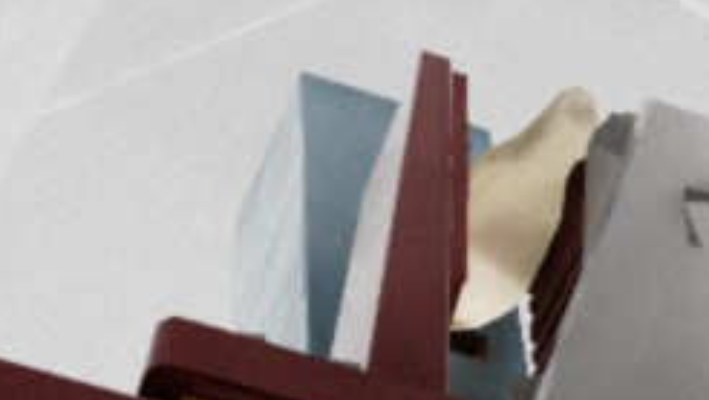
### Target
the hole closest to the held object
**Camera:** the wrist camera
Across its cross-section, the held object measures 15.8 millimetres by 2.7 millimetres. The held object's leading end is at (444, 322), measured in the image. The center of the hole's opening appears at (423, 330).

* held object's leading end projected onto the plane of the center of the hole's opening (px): (439, 331)
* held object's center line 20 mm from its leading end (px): (521, 196)
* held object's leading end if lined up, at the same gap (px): (428, 321)
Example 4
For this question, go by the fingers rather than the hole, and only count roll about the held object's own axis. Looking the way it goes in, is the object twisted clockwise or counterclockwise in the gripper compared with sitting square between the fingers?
It's twisted counterclockwise in the gripper.
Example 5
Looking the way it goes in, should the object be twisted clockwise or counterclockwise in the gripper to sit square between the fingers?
It should be twisted clockwise in the gripper.
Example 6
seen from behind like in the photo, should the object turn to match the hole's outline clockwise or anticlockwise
clockwise
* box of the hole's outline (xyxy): [355, 299, 490, 361]
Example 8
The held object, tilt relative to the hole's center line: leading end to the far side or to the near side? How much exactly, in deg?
near side, 8 deg
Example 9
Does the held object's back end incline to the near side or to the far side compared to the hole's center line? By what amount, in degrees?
far side, 8 deg
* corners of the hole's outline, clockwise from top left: (355, 299), (486, 335), (490, 361), (357, 325)
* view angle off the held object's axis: 62 deg
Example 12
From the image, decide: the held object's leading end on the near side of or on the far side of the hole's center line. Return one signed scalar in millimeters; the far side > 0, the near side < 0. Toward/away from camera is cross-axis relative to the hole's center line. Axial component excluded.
2
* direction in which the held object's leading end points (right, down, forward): [-0.45, 0.74, 0.50]
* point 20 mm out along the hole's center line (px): (490, 212)
